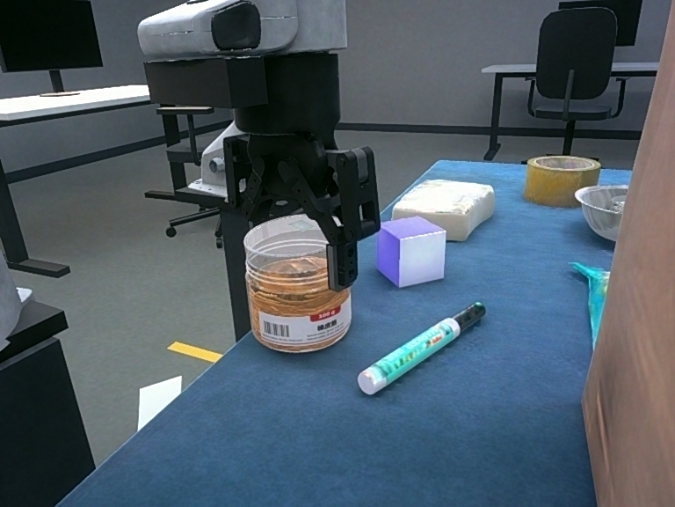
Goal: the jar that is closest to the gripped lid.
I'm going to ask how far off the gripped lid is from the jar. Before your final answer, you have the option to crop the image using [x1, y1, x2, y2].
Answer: [220, 140, 420, 340]
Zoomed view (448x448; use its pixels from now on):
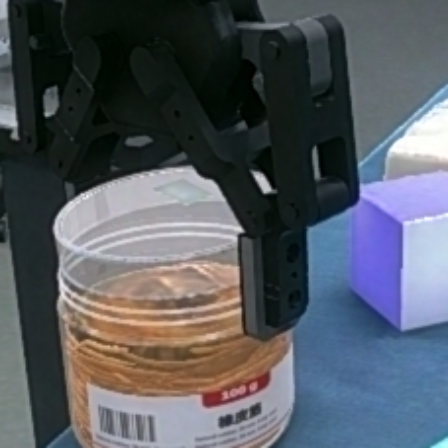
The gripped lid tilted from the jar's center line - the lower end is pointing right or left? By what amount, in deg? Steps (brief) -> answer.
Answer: Lower end at (178, 246)
10 mm back along its center line: (174, 220)
If it were straight, that would be at (176, 219)
The difference has a component of 1.8 px left
At about 2.88 px/mm, that's 1.8 / 2.88 = 0.6 mm
Its top leans asin(0.6 / 10) = 3° that way, so its lower end points right
=> 3° right
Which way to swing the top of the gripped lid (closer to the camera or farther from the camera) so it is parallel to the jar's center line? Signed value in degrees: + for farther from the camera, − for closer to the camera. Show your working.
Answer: Lower end at (178, 246)
10 mm back along its center line: (174, 220)
If it were straight, that would be at (176, 219)
The difference has a component of 0.4 px closer to the camera
At about 1.01 px/mm, that's 0.4 / 1.01 = 0.4 mm
Its top leans asin(0.4 / 10) = 2° that way, so its lower end points farther from the camera
=> 2
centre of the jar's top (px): (172, 262)
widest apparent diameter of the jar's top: 230 px
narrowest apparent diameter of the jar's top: 88 px
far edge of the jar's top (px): (170, 222)
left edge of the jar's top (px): (56, 270)
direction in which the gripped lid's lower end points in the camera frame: [0.09, 0.90, 0.42]
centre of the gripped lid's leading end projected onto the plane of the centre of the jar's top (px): (179, 259)
